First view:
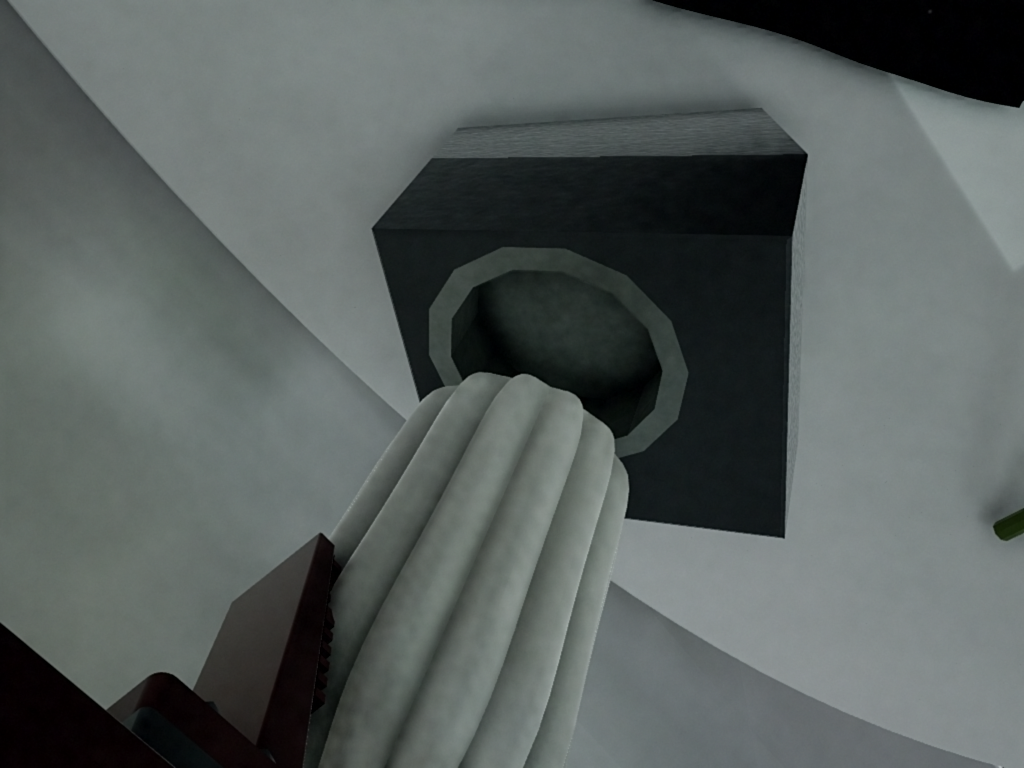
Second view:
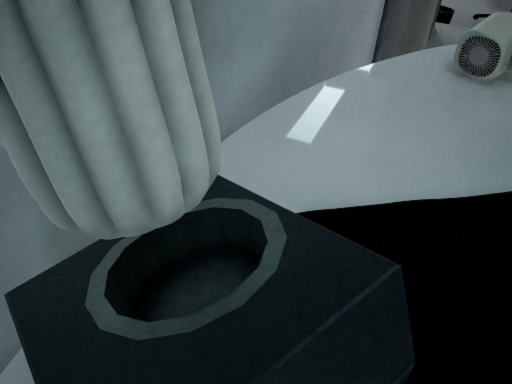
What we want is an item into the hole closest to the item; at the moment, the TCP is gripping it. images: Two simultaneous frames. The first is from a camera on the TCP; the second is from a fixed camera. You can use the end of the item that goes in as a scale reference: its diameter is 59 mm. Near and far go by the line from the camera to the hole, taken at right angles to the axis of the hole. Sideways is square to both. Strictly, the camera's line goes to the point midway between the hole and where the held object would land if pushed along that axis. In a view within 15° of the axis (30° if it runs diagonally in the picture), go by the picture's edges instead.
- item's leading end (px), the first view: (523, 447)
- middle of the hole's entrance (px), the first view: (552, 363)
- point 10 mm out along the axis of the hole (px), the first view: (541, 386)
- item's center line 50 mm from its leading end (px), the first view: (459, 594)
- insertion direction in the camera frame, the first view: [0.31, -0.61, 0.73]
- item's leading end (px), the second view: (141, 197)
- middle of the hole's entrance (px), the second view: (185, 256)
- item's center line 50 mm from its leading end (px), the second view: (84, 37)
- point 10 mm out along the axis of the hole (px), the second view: (175, 234)
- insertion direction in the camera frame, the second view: [0.26, 0.83, 0.49]
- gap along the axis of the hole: 2.84 cm
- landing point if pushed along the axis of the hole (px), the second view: (173, 264)
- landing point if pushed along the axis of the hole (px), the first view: (555, 378)
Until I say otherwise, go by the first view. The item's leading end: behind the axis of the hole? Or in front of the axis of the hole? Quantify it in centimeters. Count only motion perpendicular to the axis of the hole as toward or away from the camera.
behind, 0.45 cm
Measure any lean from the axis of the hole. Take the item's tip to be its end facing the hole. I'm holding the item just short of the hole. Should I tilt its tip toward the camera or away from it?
Toward the camera.
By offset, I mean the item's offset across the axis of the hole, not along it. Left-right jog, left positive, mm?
2.5 mm
